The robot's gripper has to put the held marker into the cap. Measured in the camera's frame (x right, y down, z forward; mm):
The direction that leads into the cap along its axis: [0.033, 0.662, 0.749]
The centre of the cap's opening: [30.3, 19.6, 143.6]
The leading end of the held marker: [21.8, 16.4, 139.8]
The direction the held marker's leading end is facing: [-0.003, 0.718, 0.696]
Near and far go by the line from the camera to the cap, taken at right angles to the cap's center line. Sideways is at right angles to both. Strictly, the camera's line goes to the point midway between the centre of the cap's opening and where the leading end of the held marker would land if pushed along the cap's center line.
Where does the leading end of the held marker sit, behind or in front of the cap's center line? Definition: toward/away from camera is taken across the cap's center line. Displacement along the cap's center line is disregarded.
In front

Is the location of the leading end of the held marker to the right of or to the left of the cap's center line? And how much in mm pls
Left, 8.0 mm

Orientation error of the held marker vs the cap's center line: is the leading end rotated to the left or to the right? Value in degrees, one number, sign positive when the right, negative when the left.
-1

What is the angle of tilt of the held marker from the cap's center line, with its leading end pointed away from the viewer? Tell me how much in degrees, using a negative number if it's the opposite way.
-5
